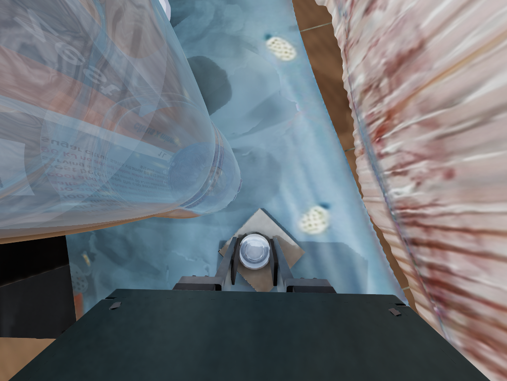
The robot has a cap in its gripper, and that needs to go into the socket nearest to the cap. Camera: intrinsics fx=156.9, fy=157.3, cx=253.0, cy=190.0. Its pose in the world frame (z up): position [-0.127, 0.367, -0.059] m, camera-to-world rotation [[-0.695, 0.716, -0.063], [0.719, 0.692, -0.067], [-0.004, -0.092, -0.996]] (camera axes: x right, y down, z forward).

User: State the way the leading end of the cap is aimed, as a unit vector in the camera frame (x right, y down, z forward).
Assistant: [0.01, 0.03, 1.00]

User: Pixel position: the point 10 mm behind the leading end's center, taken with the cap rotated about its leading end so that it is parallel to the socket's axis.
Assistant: (254, 251)

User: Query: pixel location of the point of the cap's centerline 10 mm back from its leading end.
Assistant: (254, 252)

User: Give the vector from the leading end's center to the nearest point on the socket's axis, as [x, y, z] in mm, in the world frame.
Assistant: [0.7, -1.7, 0.0]

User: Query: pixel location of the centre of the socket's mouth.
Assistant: (253, 247)

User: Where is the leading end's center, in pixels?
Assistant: (254, 249)

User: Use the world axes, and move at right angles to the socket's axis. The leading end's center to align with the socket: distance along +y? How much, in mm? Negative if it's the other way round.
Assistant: -1.7

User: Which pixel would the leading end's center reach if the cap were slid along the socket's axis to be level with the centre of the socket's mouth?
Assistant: (254, 247)

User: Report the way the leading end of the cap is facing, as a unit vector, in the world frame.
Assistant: [-0.05, -0.04, -1.00]

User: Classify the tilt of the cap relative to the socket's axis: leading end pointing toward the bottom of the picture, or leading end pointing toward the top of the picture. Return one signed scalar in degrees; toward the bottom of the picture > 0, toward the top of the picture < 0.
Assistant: -4

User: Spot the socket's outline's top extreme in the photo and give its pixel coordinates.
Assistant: (253, 231)

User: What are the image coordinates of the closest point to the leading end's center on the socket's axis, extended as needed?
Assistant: (253, 248)

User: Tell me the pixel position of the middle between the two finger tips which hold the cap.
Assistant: (254, 248)

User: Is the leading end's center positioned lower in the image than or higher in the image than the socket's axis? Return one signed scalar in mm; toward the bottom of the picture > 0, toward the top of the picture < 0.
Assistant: 0.7
